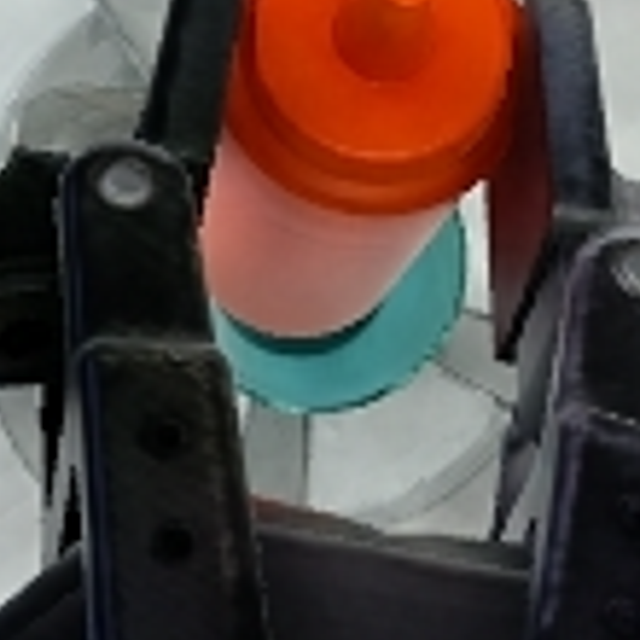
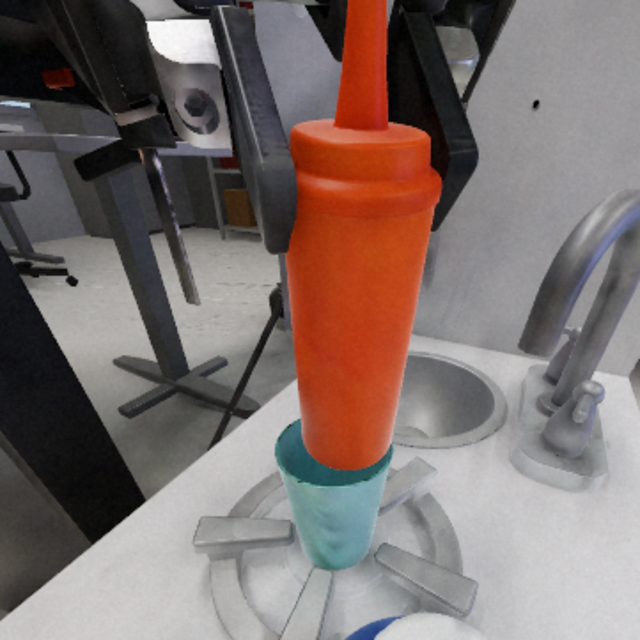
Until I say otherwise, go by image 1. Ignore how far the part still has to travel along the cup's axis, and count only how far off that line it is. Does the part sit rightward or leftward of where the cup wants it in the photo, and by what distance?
Leftward, 3 mm

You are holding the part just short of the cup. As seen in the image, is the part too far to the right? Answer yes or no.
No

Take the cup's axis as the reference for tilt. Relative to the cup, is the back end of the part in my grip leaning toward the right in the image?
Yes

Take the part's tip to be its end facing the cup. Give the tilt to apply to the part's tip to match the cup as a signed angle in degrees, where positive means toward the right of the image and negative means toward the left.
+4°

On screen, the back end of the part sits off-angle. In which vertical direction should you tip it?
Down

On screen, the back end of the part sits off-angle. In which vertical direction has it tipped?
Up

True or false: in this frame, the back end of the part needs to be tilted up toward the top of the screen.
False

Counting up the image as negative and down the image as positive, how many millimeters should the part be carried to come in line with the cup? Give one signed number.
+5 mm

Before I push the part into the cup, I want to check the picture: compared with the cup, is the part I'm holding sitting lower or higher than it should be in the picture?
higher
